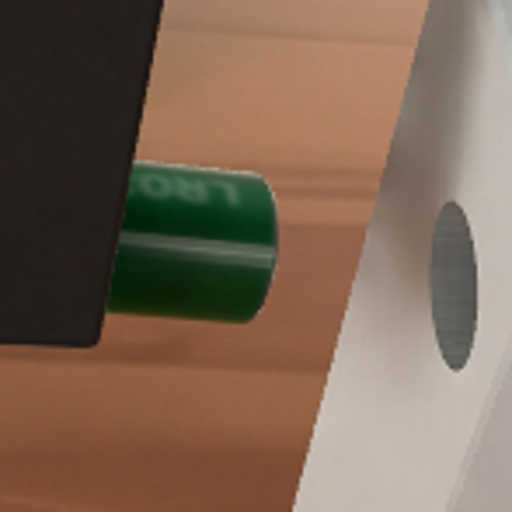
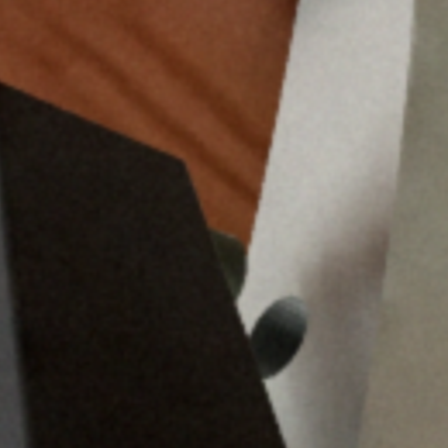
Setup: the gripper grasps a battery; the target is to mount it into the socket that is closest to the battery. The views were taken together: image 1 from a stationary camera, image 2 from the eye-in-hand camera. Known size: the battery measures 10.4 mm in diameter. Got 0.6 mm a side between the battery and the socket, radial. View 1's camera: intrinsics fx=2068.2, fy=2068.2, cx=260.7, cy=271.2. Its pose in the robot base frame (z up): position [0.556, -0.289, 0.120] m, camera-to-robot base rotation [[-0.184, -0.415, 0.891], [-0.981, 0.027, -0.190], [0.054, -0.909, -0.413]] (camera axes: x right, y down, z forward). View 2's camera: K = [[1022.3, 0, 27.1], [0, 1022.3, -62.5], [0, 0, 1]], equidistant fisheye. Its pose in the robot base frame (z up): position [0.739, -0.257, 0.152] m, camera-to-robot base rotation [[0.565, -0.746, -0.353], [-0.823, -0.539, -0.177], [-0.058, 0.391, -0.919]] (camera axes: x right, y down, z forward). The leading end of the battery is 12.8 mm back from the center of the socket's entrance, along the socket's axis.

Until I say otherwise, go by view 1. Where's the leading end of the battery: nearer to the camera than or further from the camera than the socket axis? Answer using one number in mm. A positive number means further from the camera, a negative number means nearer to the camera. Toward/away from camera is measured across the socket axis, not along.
4
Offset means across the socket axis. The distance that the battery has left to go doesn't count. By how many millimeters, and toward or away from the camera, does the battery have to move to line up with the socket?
4 mm toward the camera.
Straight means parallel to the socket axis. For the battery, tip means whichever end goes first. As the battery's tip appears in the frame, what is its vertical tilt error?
Tip tilted down
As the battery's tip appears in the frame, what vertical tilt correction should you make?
Tip tilted up
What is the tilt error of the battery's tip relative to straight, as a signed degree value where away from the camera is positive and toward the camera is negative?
+8°
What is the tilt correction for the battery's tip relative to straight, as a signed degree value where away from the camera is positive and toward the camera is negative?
-8°
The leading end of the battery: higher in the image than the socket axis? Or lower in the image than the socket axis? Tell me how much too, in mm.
3 mm higher
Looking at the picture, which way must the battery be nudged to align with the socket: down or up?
Down
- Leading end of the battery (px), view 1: [255, 249]
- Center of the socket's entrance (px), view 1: [452, 285]
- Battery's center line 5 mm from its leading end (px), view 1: [185, 242]
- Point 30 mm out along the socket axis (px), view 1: [7, 299]
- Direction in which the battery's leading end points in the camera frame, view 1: [0.94, 0.08, 0.32]
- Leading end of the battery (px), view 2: [221, 279]
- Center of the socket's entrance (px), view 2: [275, 337]
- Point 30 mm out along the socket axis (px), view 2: [78, 231]
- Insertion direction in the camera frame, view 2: [0.82, 0.54, 0.18]
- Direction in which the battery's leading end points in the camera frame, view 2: [0.86, 0.41, 0.29]
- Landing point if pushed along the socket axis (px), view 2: [301, 322]
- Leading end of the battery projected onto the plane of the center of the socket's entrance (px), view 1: [437, 244]
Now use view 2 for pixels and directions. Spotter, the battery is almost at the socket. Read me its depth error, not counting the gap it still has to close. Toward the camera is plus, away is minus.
+3 mm
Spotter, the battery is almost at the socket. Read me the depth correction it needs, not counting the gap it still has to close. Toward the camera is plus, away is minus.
-3 mm
